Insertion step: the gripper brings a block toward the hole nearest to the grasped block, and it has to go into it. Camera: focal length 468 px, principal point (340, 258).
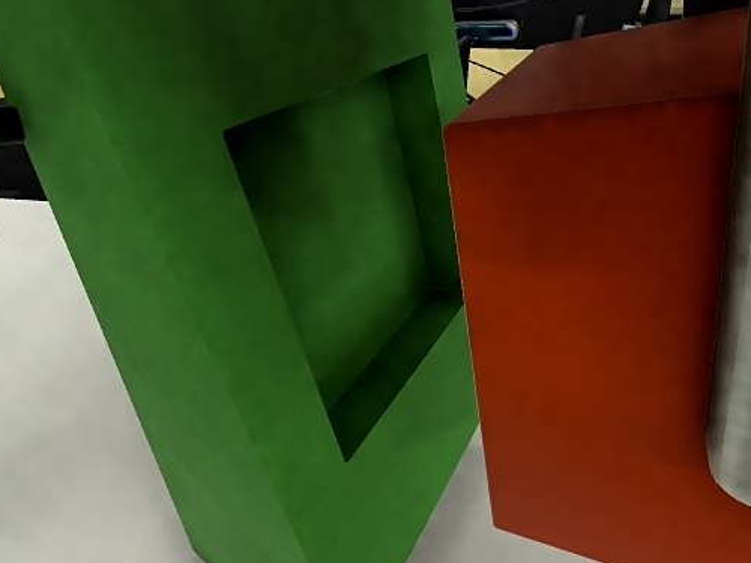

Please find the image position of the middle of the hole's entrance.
(390, 240)
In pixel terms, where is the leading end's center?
(516, 258)
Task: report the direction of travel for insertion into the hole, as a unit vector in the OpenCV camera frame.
[-0.78, -0.04, 0.63]
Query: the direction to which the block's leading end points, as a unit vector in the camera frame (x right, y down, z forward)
[-0.86, -0.04, 0.52]
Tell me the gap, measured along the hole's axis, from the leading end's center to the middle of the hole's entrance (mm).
22.1 mm
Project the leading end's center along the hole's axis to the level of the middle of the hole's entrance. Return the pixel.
(388, 253)
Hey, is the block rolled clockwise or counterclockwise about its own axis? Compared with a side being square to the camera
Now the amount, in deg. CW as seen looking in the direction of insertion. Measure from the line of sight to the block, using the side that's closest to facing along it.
counterclockwise, 29°
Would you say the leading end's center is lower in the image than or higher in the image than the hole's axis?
lower
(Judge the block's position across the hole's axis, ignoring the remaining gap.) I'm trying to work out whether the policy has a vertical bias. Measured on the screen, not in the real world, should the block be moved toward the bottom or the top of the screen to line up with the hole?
Top
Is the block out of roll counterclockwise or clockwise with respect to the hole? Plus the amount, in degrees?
0°
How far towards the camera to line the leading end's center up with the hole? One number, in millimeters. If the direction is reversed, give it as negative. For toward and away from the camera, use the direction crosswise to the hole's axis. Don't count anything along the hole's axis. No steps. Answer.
-0.4
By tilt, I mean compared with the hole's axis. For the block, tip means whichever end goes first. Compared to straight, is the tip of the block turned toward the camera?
Yes
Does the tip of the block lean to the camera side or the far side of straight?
It leans to the camera side, by 8°.
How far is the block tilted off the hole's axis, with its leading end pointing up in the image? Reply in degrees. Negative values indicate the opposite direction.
0
